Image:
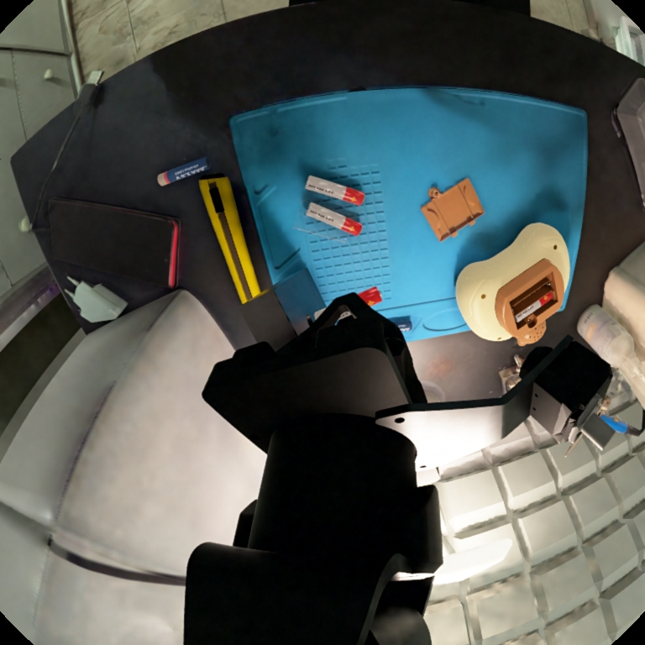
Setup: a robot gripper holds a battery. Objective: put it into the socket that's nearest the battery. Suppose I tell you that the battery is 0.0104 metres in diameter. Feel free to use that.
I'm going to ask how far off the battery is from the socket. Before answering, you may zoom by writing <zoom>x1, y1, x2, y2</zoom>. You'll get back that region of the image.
<zoom>250, 280, 350, 380</zoom>
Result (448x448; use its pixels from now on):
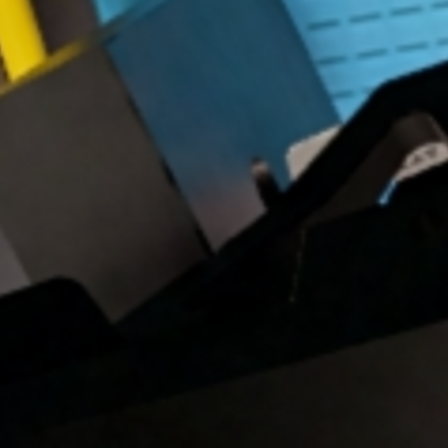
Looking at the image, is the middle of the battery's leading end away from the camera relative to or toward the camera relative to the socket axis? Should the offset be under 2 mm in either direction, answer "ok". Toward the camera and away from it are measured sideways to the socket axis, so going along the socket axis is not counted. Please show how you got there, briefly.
Leading end at (302, 181), socket at (271, 195)
Gap along the axis ≈ 3.1 mm
Pushed straight in, it lands at (283, 190)
Its miss has a component of 12.6 px away from the camera
Scale that way ≈ 1.83 px/mm
Offset = 12.6 / 1.83 = 6.9 mm
Answer: Away
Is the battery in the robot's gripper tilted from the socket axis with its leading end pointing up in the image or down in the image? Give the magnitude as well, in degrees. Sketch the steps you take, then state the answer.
Leading end at (302, 181)
10 mm back along its center line: (364, 154)
If it were straight, that would be at (364, 154)
The difference has a component of 0.6 px down in the image
At about 7.05 px/mm, that's 0.6 / 7.05 = 0.1 mm
Its back end leans asin(0.1 / 10) = 1° that way, so its leading end points up in the image
Answer: 1 deg up
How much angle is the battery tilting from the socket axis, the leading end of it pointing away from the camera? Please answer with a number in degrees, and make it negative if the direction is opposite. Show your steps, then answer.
If it were straight, the battery would be seen about 76° from end-on
It's seen about 77° from end-on
Its back end leans 77 - 76 = 1° away from the camera, so its leading end points toward the camera
Answer: -1
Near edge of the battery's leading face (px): (294, 185)
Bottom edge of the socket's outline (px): (288, 233)
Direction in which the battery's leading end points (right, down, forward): [-0.90, 0.39, 0.22]
